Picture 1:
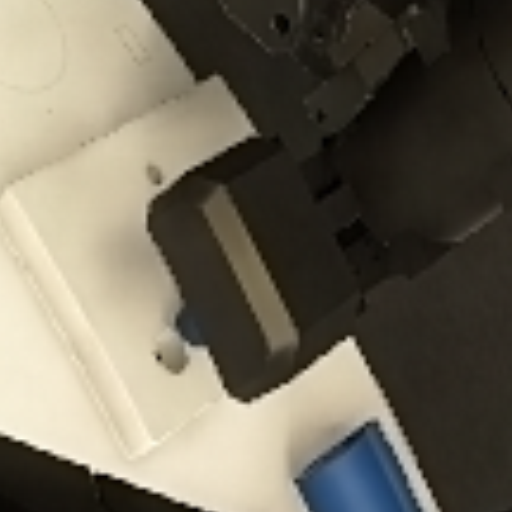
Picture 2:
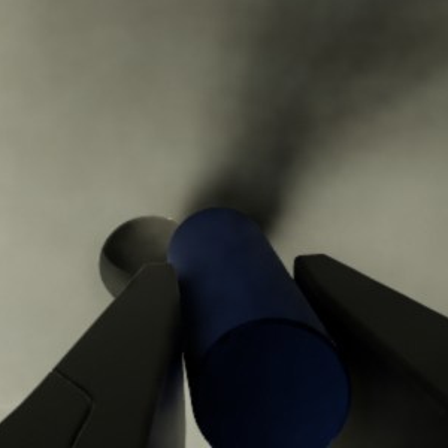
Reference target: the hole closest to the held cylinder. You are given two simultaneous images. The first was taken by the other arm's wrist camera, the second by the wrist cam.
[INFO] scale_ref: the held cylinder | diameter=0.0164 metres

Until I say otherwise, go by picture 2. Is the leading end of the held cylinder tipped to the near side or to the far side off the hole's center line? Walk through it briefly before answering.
Leading end at (217, 256)
30 mm back along its center line: (244, 326)
If it were straight, that would be at (256, 353)
The difference has a component of 28.0 px to the near side
At about 7.11 px/mm, that's 28.0 / 7.11 = 3.9 mm
Its back end leans asin(3.9 / 30) = 7° that way, so its leading end points to the far side
Answer: Far side
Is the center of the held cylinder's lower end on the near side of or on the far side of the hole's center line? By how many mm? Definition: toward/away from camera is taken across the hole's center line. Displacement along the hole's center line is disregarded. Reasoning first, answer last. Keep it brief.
Picture 2: leading end at (217, 256), hole at (150, 263)
Picture 1: leading end at (192, 328), hole at (171, 351)
Let g be the gap along the axis, d the offset away from picture 2's camera, and s the offset to the right in picture 2
s ≈ 11.0 mm
In picture 2 it looks 0.9 mm out along the axis: 0.42 g + 0.9 d - 0.09 s = 0.9
In picture 1 it looks 10.8 mm out along the axis: 0.74 g + 0.11 d + 0.66 s = 10.8
Solving: g = 4.8 mm, d = -0.1 mm
Answer: Near side, 0.1 mm
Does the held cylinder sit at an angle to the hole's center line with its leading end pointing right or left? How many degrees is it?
Right, 1°
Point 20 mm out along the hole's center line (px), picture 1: (205, 325)
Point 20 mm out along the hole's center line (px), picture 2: (161, 321)
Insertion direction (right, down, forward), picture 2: [-0.07, -0.25, 0.97]
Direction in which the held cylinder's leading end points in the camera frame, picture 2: [-0.02, -0.13, 0.99]
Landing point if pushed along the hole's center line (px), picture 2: (213, 244)
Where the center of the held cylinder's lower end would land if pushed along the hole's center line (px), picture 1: (184, 334)
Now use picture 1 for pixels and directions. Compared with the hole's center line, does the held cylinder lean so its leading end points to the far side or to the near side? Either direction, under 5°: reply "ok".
ok
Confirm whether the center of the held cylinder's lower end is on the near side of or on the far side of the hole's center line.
Far side
